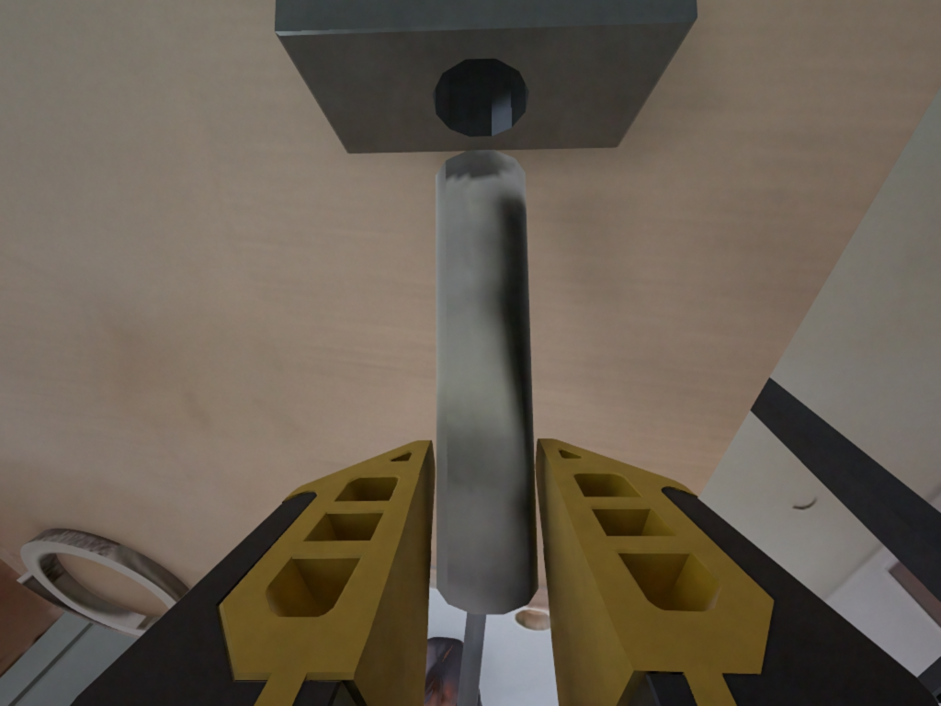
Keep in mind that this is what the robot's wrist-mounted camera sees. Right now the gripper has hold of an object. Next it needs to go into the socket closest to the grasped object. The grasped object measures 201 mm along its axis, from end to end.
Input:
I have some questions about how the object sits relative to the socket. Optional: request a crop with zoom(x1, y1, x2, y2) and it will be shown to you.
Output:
zoom(220, 0, 750, 530)
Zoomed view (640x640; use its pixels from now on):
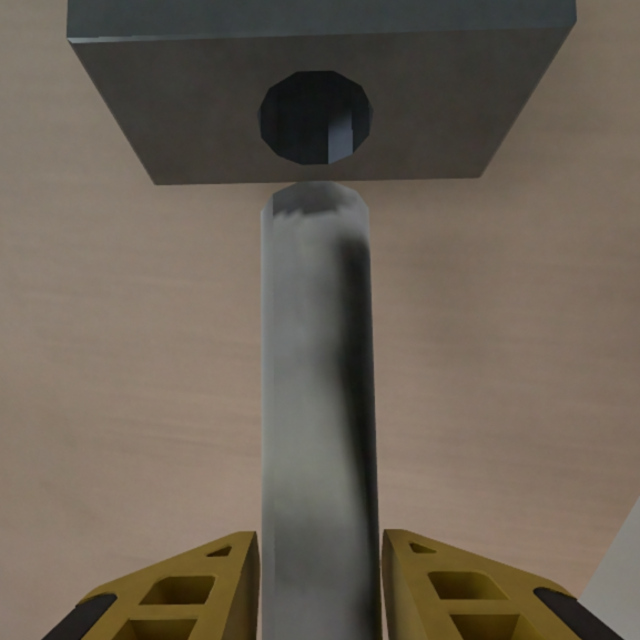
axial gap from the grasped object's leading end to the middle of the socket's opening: 23.4 mm
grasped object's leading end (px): [314, 218]
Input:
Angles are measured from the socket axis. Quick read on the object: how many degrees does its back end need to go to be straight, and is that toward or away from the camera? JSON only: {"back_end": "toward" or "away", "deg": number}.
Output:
{"back_end": "away", "deg": 3}
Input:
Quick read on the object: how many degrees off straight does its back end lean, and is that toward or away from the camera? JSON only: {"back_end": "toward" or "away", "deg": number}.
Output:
{"back_end": "toward", "deg": 3}
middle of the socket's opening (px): [315, 124]
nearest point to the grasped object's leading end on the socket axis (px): [315, 214]
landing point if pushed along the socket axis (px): [314, 129]
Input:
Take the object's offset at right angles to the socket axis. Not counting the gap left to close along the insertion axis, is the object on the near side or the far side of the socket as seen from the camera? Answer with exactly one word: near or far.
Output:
far
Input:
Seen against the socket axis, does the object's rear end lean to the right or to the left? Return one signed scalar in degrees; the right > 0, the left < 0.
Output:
0
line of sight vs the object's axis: 56°
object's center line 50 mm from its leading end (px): [314, 415]
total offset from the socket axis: 1.6 mm
